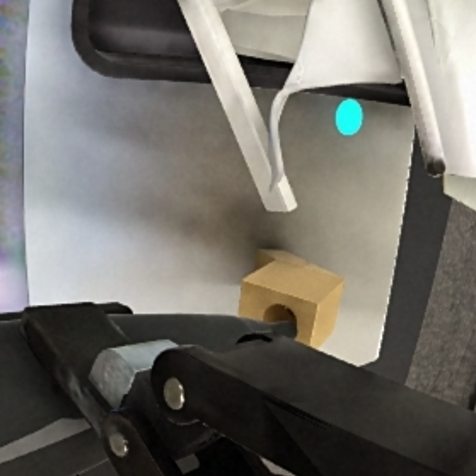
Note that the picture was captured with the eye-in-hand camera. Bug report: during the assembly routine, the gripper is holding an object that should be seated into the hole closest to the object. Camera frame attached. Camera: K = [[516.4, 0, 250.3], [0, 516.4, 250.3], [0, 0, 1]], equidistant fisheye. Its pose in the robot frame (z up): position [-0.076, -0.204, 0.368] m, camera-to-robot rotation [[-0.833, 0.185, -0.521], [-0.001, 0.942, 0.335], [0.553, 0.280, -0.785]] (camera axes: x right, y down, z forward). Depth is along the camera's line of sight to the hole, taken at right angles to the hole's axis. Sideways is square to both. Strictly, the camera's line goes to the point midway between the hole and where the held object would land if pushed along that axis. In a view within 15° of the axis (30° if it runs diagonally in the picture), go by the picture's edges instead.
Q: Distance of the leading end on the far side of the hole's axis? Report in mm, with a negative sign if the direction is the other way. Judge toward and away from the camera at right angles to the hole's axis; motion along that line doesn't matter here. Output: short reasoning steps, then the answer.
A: Leading end at [288, 331], hole at [279, 321]
Gap along the axis ≈ 6.9 mm
Pushed straight in, it lands at [293, 326]
Its miss has a component of 7.3 px to the near side
Scale that way ≈ 1.75 px/mm
Offset = 7.3 / 1.75 = 4.2 mm
So: -4.2

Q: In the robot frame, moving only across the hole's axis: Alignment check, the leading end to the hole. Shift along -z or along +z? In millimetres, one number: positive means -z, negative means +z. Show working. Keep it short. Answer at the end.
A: Move toward the bottom of the picture ≈ -6.3 mm, along [-0.33, 0.64, 0.69]
Move to the far side ≈ 4.2 mm, along [0.38, 0.76, -0.53]
z: -6.3 × 0.69 + 4.2 × -0.53 = -6.6 mm
So: 6.6

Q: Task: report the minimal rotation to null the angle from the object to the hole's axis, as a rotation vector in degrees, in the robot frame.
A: [-6, -7, 9]

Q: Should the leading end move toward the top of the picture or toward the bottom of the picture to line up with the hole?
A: Up

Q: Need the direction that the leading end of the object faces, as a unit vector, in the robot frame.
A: [-0.89, 0.27, -0.38]

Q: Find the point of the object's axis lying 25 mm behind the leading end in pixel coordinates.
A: [261, 339]

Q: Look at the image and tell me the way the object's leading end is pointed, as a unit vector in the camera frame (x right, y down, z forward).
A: [0.53, -0.02, 0.85]

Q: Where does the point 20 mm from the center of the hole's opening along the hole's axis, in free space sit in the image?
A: [262, 336]

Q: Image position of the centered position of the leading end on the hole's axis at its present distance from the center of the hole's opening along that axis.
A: [274, 326]
